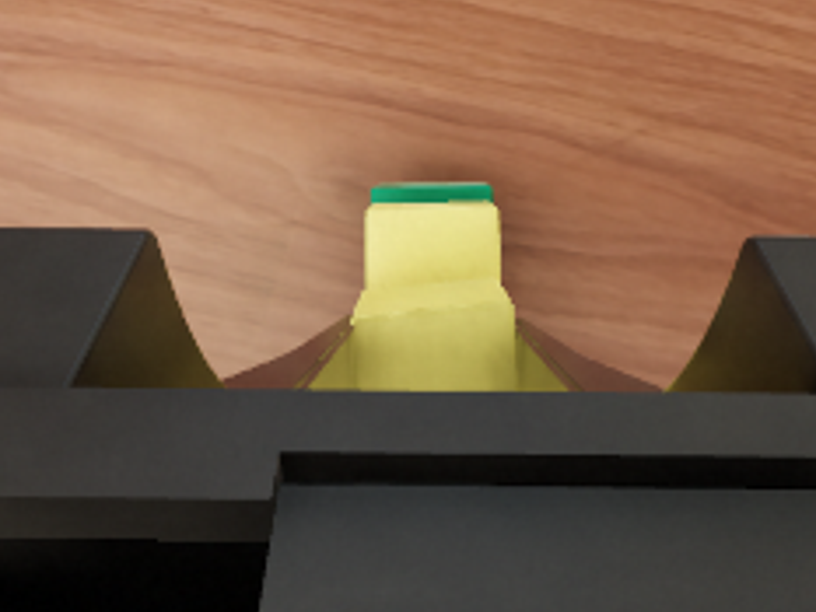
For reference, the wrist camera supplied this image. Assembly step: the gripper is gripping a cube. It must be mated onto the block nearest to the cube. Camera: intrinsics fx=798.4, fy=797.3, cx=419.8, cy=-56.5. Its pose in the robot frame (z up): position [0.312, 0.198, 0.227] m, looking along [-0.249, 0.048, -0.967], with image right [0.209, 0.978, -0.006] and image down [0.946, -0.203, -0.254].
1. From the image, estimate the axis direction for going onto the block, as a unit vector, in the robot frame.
[0.00, 0.00, -1.00]
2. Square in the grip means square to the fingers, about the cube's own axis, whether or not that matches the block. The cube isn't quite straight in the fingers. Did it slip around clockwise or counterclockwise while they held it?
It slipped around counterclockwise, 5 degrees.
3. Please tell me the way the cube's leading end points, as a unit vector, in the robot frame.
[-0.01, 0.01, -1.00]
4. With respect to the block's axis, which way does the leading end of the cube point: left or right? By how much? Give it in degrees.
0°
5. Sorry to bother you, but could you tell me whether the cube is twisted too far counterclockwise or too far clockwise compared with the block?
Counterclockwise
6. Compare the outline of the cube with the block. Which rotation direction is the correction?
Clockwise
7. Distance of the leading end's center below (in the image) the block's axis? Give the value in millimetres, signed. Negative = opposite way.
-0.1
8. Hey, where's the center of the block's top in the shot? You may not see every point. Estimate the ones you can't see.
(435, 359)
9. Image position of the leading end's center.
(435, 361)
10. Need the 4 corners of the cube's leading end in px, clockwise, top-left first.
(360, 288), (497, 276), (514, 437), (371, 450)
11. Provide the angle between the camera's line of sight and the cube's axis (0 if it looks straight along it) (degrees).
13°
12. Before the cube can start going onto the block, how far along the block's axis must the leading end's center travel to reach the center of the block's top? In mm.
Can't tell exactly when looking along the axis: probably 0 to 9 mm. A look from the side would help.
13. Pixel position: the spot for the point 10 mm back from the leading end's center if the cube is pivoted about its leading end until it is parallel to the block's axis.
(436, 374)
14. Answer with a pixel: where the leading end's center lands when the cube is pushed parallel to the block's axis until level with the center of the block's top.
(435, 359)
